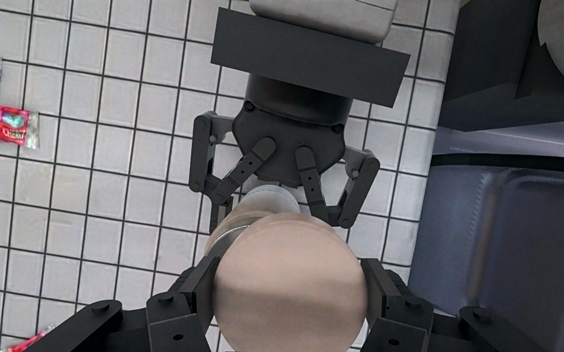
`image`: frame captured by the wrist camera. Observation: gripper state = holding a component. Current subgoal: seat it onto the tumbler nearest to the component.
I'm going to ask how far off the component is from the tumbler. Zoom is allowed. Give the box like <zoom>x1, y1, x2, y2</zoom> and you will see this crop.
<zoom>130, 2, 480, 352</zoom>
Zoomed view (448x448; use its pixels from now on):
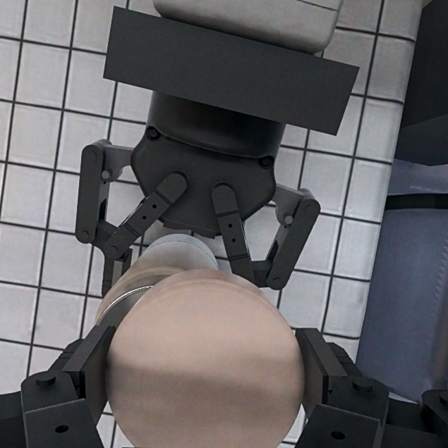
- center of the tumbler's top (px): (159, 353)
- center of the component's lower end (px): (204, 353)
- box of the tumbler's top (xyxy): [89, 284, 229, 420]
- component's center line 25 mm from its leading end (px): (204, 379)
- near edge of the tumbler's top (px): (166, 283)
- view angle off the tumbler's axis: 22°
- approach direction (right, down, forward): [0.01, -0.07, 1.00]
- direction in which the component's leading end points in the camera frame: [0.03, -0.02, 1.00]
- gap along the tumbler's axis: 12.3 mm
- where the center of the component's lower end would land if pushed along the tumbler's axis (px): (204, 341)

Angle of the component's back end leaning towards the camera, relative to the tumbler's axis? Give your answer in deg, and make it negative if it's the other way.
3

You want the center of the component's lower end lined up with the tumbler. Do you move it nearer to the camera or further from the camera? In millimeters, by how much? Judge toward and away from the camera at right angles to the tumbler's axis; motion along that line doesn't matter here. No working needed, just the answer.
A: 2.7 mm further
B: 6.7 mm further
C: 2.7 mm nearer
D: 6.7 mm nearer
B

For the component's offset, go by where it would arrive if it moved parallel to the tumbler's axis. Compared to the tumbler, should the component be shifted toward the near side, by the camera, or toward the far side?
Toward the far side, 6.7 mm.

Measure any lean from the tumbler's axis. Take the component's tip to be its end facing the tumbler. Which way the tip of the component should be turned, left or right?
It should be turned to the left.
